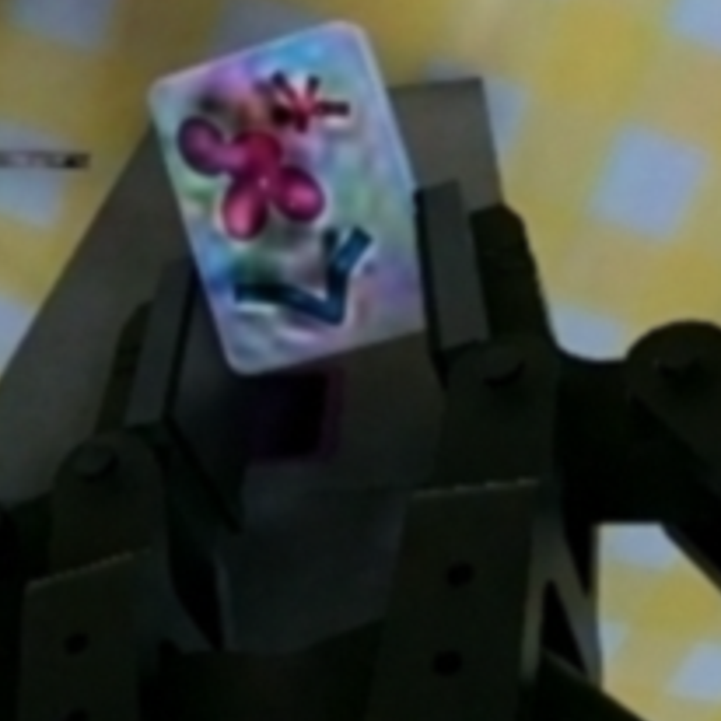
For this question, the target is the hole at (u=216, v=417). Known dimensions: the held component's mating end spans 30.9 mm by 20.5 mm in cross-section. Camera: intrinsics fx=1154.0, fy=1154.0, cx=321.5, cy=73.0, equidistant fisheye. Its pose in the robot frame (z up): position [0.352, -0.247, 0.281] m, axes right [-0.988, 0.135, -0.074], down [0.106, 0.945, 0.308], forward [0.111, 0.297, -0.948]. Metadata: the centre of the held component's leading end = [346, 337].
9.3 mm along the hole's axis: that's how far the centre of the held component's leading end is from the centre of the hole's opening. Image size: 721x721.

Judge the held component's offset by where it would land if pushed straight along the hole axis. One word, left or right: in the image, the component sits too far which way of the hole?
right
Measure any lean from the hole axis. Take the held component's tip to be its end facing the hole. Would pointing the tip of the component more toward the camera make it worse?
Yes
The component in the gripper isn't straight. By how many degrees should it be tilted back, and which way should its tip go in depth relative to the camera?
20°, tip away from the camera
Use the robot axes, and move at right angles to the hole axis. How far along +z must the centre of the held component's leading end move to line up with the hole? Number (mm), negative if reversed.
5
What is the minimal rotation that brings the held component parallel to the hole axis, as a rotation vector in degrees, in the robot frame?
[-18, 0, -11]
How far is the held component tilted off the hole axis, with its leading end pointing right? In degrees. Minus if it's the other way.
7
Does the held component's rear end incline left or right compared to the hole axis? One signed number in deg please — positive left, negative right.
7
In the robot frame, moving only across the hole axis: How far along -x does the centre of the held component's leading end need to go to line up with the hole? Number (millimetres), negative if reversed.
-20
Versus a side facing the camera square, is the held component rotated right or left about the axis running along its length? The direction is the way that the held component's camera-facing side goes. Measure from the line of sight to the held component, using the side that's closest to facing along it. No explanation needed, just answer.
Left
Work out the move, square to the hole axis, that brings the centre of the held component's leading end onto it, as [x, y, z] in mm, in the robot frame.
[20.0, 0.0, 4.6]
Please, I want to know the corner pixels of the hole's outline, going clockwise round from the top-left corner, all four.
[127, 383], [329, 371], [318, 455], [95, 464]
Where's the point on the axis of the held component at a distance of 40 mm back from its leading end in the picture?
[266, 67]
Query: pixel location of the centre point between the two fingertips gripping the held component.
[332, 296]
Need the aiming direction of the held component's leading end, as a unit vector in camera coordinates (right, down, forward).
[0.28, 0.96, -0.03]
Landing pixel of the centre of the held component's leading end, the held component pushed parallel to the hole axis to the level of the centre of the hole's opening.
[354, 391]
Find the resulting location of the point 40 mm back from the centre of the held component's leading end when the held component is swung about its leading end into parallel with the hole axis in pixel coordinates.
[307, 71]
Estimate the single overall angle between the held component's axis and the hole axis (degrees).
21 deg
